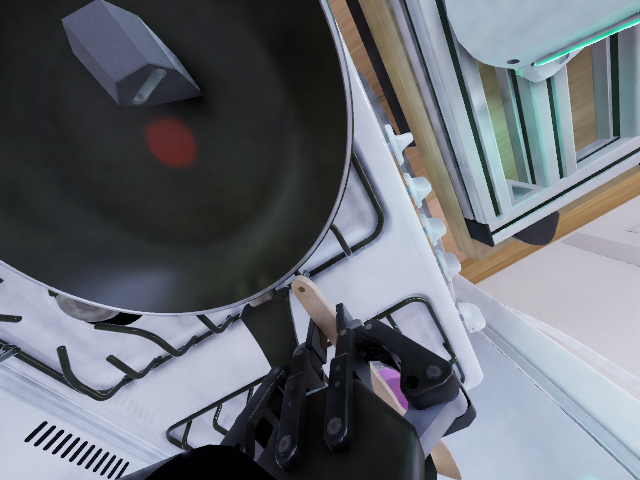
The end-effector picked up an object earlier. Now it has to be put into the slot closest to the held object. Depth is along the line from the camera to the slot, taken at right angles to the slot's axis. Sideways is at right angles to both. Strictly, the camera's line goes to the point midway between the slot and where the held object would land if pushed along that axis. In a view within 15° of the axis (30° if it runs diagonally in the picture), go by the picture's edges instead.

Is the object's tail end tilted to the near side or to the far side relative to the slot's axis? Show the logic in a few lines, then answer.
Leading end at [296, 277]
50 mm back along its center line: [328, 321]
If it were straight, that would be at [329, 318]
The difference has a component of 1.8 px to the near side
At about 0.76 px/mm, that's 1.8 / 0.76 = 2.4 mm
Its tail end leans asin(2.4 / 50) = 3° that way, so its leading end points to the far side
Answer: near side
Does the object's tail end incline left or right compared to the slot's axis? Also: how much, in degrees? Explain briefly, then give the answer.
Leading end at [296, 277]
50 mm back along its center line: [328, 321]
If it were straight, that would be at [329, 318]
The difference has a component of 2.3 px left
At about 1.19 px/mm, that's 2.3 / 1.19 = 1.9 mm
Its tail end leans asin(1.9 / 50) = 2° that way, so its leading end points right
Answer: 2° left
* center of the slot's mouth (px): [148, 87]
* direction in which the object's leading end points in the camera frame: [-0.52, -0.80, -0.30]
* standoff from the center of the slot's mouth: 143.9 mm
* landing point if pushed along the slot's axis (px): [143, 90]
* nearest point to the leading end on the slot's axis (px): [299, 275]
